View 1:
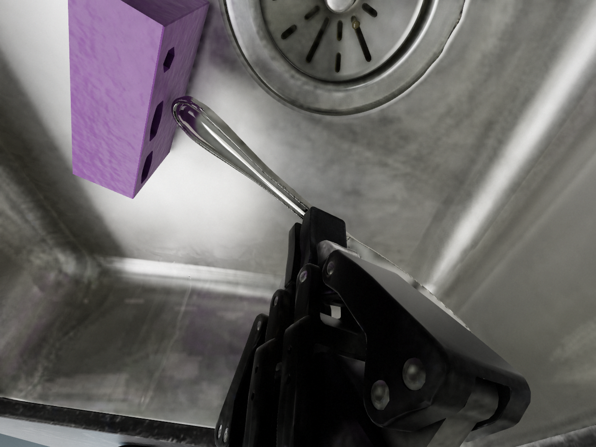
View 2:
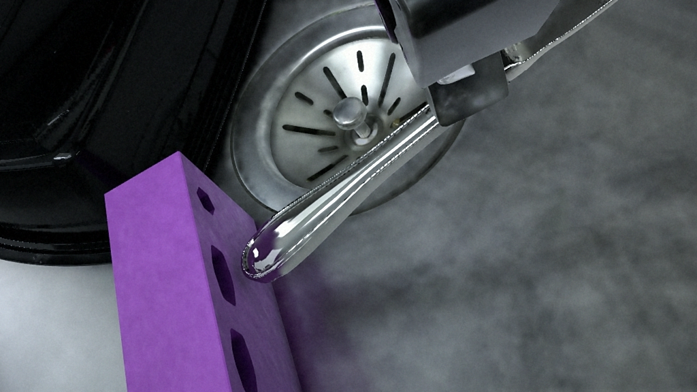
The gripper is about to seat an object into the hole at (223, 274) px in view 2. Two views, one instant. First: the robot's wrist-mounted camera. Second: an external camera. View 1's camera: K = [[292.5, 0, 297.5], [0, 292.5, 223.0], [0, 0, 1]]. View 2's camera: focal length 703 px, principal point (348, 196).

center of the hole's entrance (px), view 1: (156, 121)
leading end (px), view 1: (175, 103)
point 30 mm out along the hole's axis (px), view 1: (212, 149)
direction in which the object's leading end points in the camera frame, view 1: [-0.77, -0.63, -0.07]
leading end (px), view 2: (247, 270)
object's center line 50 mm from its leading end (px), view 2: (348, 188)
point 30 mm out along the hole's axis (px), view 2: (300, 232)
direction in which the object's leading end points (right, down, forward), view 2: [-0.71, 0.57, 0.41]
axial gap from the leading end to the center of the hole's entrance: 3.0 mm
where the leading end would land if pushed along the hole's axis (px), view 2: (239, 274)
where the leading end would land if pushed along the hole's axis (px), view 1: (169, 100)
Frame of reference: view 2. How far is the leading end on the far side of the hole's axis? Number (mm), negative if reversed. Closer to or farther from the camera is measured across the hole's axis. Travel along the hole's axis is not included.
14.5
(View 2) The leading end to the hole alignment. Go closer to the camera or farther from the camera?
closer
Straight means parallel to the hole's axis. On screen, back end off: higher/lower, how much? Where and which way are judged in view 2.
Higher, 9°
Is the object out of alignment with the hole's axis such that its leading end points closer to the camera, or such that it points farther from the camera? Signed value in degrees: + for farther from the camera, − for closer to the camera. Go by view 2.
16
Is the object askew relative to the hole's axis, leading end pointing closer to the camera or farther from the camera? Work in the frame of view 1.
farther
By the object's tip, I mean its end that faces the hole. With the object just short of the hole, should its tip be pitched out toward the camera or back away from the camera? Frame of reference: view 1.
Out toward the camera
